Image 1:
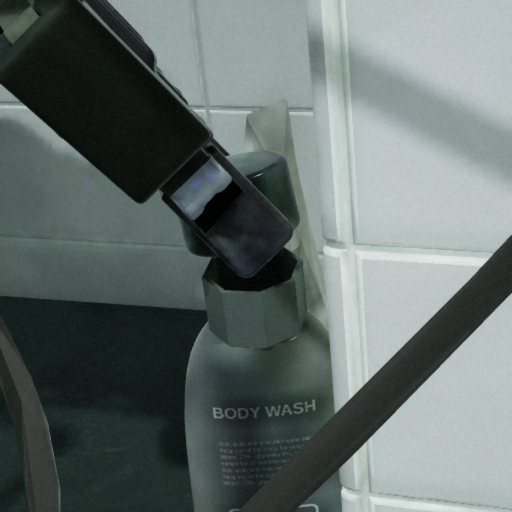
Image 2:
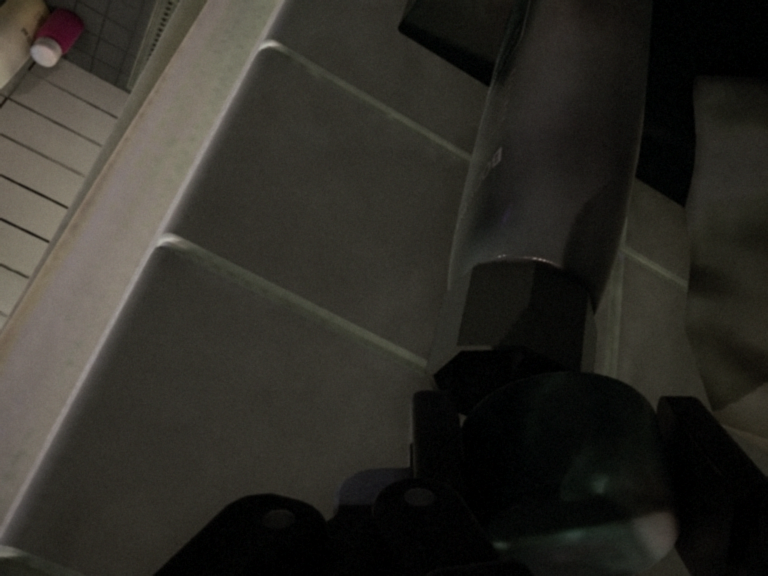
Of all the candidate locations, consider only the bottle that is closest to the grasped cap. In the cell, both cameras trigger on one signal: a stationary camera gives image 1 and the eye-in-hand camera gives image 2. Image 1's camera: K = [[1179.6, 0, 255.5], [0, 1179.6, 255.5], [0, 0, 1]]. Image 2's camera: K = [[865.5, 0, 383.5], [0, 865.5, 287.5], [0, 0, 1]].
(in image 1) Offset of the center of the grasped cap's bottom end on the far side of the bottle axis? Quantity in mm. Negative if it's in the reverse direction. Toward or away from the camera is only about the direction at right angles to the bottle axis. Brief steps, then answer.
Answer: Image 1: leading end at [243, 238], bottle at [252, 267]
Image 2: leading end at [555, 427], bottle at [507, 392]
Let g be the gap along the axis, d the offset away from image 1's camera, and s the offset to the right in image 1
s ≈ -1.6 mm
In image 1 it looks 9.5 mm out along the axis: 0.86 g + 0.5 d = 9.5
In image 2 it looks 9.5 mm across the axis (right is positive): 0.98 d - 0.19 s = 9.5
Solving: g = 5.6 mm, d = 9.4 mm
=> 9.4
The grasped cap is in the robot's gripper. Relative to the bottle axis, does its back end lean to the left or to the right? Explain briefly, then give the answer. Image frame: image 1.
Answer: Leading end at [243, 238]
10 mm back along its center line: [236, 208]
If it were straight, that would be at [240, 209]
The difference has a component of 3.8 px to the left
At about 3.22 px/mm, that's 3.8 / 3.22 = 1.2 mm
Its back end leans asin(1.2 / 10) = 7° that way, so its leading end points to the right
=> Left
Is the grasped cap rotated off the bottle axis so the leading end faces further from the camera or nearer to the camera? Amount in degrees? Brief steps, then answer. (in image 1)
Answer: If it were straight, the grasped cap would be seen about 61° from end-on
It's seen about 73° from end-on
Its back end leans 73 - 61 = 12° further from the camera, so its leading end points nearer to the camera
=> 12° nearer
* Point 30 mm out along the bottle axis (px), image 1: [242, 180]
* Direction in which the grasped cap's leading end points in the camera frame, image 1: [0.22, 0.92, 0.31]
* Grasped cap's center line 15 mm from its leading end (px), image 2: [566, 501]
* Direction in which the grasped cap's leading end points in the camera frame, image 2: [0.00, -0.72, 0.69]
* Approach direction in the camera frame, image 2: [0.22, -0.76, 0.61]
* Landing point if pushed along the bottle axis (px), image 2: [558, 402]
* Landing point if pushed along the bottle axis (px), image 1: [245, 253]
